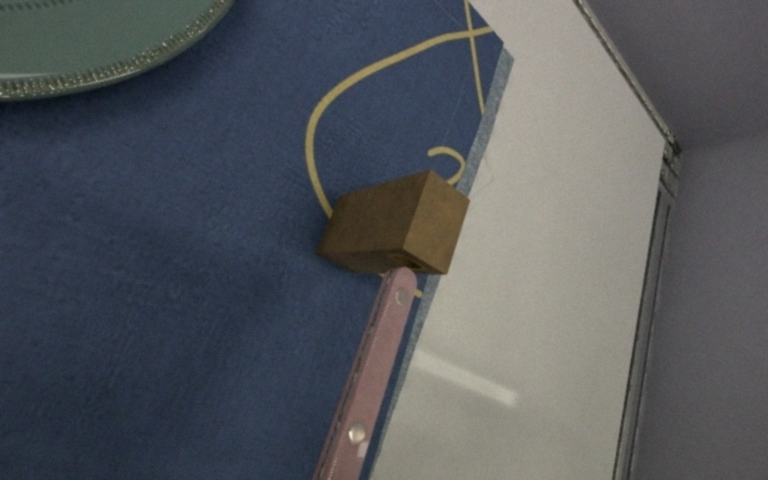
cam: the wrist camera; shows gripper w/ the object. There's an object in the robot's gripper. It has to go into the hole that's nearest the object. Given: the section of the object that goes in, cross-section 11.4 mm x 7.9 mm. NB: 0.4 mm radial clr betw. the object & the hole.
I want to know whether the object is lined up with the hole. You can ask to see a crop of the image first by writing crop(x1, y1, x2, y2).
crop(300, 230, 450, 380)
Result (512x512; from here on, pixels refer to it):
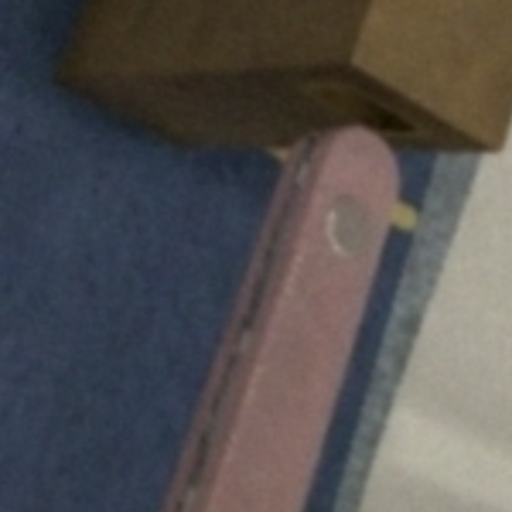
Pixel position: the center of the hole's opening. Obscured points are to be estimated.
(363, 110)
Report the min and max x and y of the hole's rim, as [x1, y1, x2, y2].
[301, 86, 424, 131]
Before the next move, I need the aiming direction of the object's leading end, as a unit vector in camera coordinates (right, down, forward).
[0.31, -0.82, 0.48]
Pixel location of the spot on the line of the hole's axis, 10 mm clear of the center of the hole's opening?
(335, 190)
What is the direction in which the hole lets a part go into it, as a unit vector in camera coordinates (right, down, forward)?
[0.33, -0.89, 0.30]
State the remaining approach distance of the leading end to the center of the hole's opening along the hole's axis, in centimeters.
0.46 cm
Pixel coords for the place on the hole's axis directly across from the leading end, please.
(350, 146)
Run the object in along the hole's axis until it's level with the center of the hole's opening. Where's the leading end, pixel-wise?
(368, 99)
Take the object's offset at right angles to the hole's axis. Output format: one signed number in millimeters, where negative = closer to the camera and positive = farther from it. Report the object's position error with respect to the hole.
-4.8
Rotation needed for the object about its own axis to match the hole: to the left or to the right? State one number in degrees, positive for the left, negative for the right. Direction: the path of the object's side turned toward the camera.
2
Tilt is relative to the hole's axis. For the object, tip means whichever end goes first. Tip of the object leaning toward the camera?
No
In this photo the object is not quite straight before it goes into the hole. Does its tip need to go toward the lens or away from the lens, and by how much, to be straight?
Toward the lens, 11°
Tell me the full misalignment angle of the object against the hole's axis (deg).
11°
